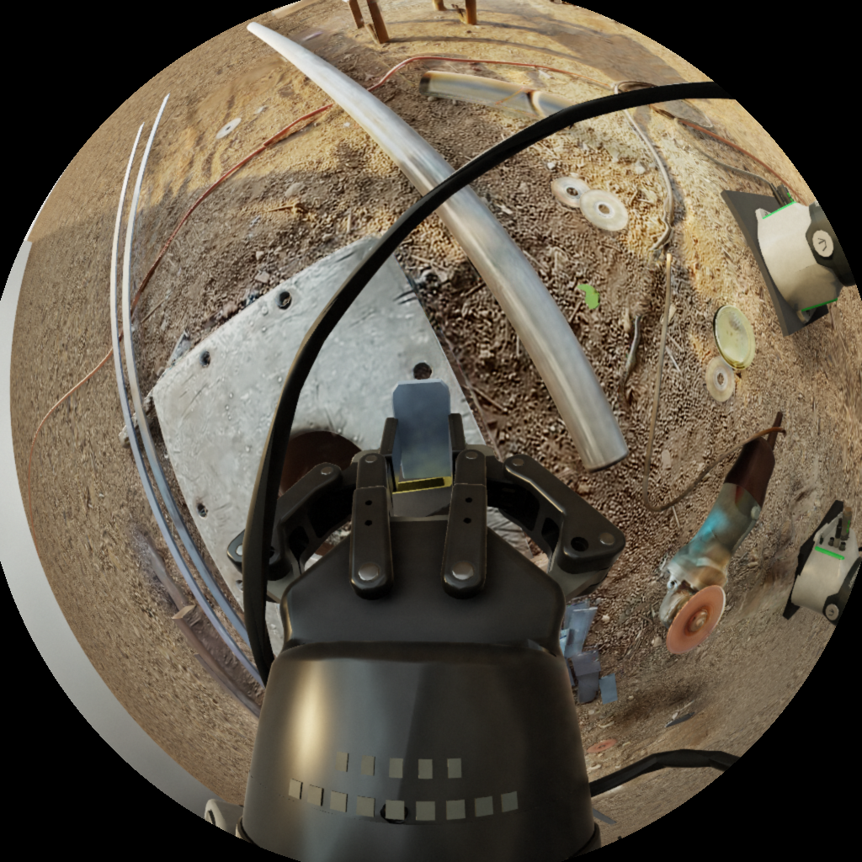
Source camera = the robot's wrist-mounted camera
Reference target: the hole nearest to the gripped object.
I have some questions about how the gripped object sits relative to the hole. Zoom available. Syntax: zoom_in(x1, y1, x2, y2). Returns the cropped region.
zoom_in(330, 330, 520, 520)
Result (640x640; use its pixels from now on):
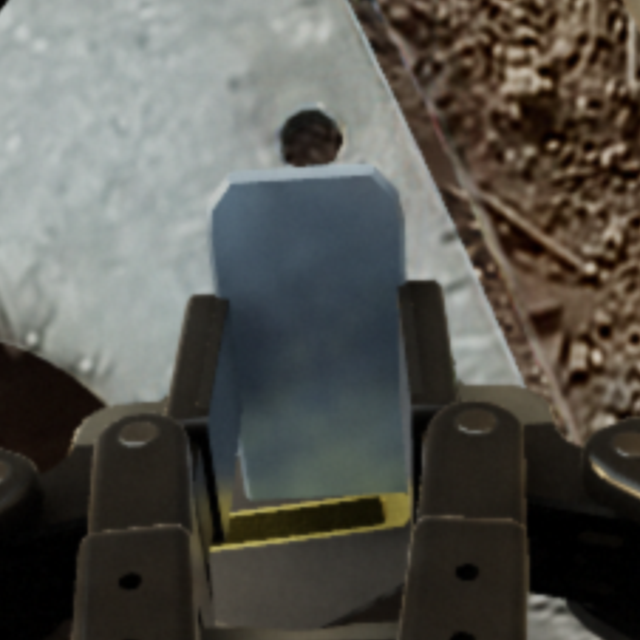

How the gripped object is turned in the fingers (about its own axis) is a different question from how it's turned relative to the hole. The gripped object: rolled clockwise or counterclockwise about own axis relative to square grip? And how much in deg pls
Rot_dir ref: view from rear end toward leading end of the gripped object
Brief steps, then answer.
Across its leading end, its midline runs from (246, 492) to (411, 484)
Square in the fingers, that would run from (246, 492) to (411, 484)
So it's rolled about 0°
=> 0°

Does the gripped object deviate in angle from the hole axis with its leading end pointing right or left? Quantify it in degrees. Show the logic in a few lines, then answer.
Leading end at (328, 489)
50 mm back along its center line: (307, 250)
If it were straight, that would be at (272, 240)
The difference has a component of 30.4 px right
At about 6.45 px/mm, that's 30.4 / 6.45 = 4.7 mm
Its rear end leans asin(4.7 / 50) = 5° that way, so its leading end points left
=> 5° left

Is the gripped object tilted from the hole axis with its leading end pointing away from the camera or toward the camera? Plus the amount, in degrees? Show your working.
If it were straight, the gripped object would be seen about 52° from end-on
It's seen about 47° from end-on
Its rear end leans 52 - 47 = 5° toward the camera, so its leading end points away from the camera
=> 5° away
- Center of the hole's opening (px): (294, 522)
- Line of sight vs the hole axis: 51°
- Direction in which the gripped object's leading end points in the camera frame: [0.06, 0.82, 0.58]
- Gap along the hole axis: 5.7 mm
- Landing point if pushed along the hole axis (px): (333, 512)
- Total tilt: 8°
